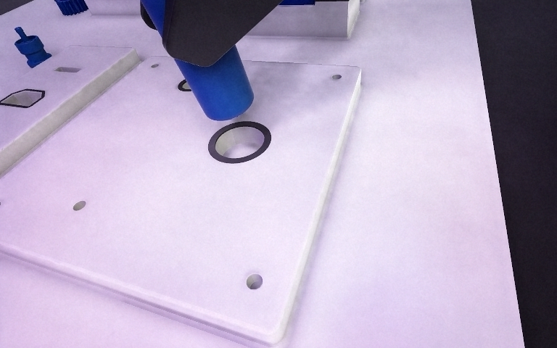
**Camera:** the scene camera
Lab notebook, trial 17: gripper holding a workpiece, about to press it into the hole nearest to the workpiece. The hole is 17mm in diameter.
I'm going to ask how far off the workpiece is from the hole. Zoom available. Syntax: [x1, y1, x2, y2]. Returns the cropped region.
[150, 30, 290, 170]
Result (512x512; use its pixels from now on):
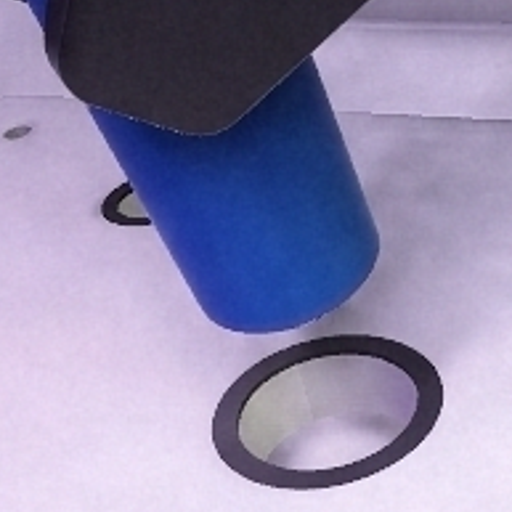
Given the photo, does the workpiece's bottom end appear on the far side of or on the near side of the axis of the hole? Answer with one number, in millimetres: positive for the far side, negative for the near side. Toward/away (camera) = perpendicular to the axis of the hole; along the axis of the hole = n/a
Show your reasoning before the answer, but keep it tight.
Lower end at (289, 267), hole at (327, 406)
Gap along the axis ≈ 15.5 mm
Pushed straight in, it lands at (327, 408)
Its miss has a component of 1.8 px to the near side
Scale that way ≈ 6.73 px/mm
Offset = 1.8 / 6.73 = 0.3 mm
Answer: -0.3
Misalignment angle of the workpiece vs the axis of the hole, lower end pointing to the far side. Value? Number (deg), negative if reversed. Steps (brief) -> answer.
If it were straight, the workpiece would be seen about 58° from end-on
It's seen about 53° from end-on
Its upper end leans 58 - 53 = 5° to the near side, so its lower end points to the far side
Answer: 5
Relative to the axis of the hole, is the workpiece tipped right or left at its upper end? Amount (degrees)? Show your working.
Lower end at (289, 267)
10 mm back along its center line: (243, 170)
If it were straight, that would be at (259, 158)
The difference has a component of 18.1 px left
At about 13.02 px/mm, that's 18.1 / 13.02 = 1.4 mm
Its upper end leans asin(1.4 / 10) = 8° that way, so its lower end points right
Answer: Left, 8°
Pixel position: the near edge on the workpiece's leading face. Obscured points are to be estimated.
(307, 328)
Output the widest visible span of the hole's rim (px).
184 px
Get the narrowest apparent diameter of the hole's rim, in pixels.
115 px
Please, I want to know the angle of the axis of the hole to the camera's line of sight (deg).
51°
